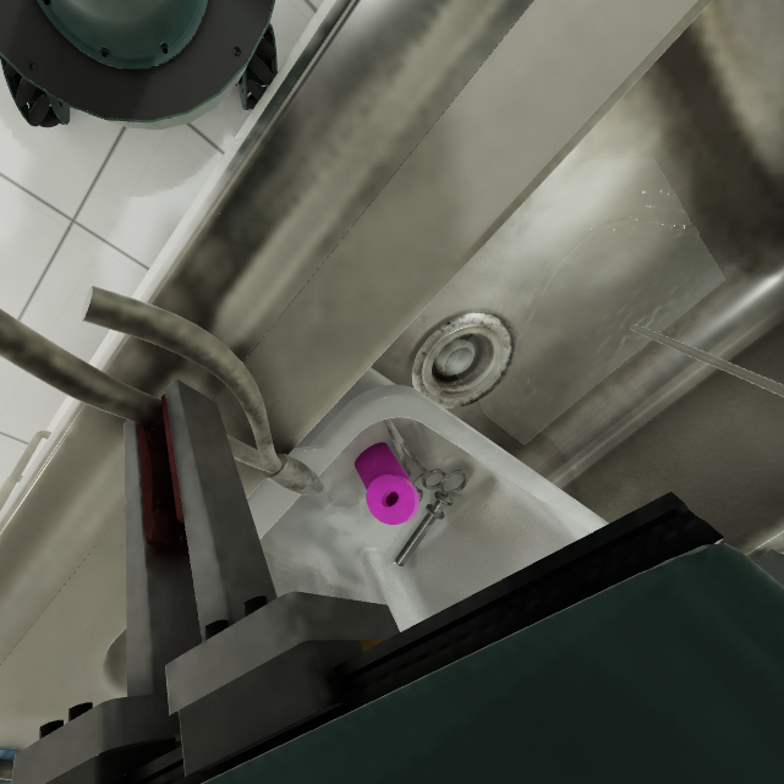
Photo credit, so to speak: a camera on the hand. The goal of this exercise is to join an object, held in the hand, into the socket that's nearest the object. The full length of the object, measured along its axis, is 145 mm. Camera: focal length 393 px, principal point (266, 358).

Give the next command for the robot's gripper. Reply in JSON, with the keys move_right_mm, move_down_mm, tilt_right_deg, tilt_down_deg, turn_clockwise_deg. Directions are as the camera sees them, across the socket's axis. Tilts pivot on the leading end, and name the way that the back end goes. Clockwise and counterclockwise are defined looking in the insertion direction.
{"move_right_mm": 0.4, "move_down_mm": 6.0, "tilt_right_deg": 7, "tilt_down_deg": 14, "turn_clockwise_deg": 0}
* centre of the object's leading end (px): (317, 489)
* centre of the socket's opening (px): (389, 499)
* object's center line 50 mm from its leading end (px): (251, 452)
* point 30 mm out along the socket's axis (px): (379, 499)
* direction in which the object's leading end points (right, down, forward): [0.58, 0.49, 0.65]
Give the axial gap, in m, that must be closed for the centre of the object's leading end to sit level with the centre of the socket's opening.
Unclear when looking along the axis: about 0.1300 to 0.1630 m. A look from the side would settle it.
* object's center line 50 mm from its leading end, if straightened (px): (263, 487)
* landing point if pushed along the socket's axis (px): (388, 490)
